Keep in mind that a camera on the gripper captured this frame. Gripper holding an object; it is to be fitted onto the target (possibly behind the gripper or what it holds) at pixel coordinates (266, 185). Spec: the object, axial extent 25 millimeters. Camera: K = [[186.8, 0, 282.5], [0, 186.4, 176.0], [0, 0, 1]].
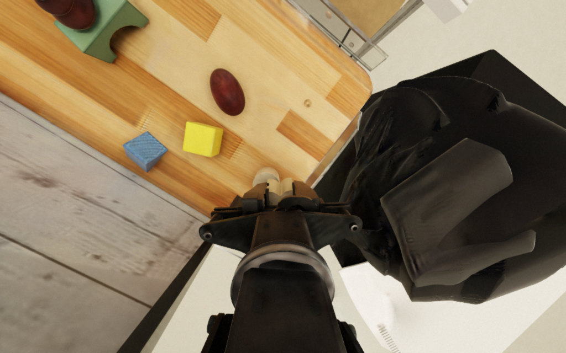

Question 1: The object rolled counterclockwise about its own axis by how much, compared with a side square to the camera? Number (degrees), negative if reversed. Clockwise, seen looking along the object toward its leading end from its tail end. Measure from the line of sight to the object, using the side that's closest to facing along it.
2.3

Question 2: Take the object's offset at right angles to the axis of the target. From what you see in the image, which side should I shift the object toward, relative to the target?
The left

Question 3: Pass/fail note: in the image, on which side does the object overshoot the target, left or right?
Right

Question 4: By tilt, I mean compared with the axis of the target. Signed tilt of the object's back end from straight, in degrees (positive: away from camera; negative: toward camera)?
+11.1°
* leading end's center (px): (280, 189)
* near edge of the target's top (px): (266, 172)
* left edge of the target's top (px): (252, 184)
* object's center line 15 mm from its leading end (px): (280, 196)
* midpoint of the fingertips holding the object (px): (280, 191)
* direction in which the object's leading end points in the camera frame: [-0.03, -0.42, 0.91]

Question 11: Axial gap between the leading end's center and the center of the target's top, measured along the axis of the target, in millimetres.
Hard to tell at this size: about 7 to 28 mm. A closer look would settle it.
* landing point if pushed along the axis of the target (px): (280, 185)
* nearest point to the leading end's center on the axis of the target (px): (265, 189)
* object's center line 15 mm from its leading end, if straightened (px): (280, 194)
